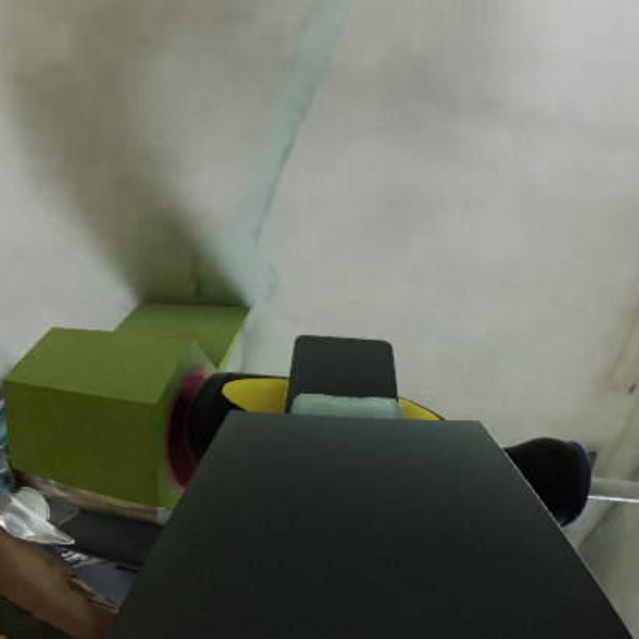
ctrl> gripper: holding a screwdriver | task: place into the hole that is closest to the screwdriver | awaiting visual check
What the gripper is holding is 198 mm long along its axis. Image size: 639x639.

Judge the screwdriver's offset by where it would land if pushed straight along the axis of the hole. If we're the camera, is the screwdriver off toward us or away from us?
toward us

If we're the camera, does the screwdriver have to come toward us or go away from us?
away from us

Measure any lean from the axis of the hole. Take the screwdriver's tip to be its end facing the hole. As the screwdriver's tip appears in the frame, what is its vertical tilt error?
Tip tilted up

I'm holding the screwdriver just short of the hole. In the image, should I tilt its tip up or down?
Down

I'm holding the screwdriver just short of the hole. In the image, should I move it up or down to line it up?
down

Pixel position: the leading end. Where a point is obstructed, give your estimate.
(195, 415)

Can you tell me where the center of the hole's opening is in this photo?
(192, 431)

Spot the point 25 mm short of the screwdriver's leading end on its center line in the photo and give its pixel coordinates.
(294, 438)

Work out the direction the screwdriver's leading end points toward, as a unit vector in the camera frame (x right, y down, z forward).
[-0.97, -0.19, 0.15]

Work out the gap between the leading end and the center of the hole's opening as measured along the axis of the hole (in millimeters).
1.6

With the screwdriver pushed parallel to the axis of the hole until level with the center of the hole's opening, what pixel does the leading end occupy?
(189, 414)

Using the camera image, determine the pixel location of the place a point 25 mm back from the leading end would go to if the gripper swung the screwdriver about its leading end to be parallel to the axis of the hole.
(296, 426)
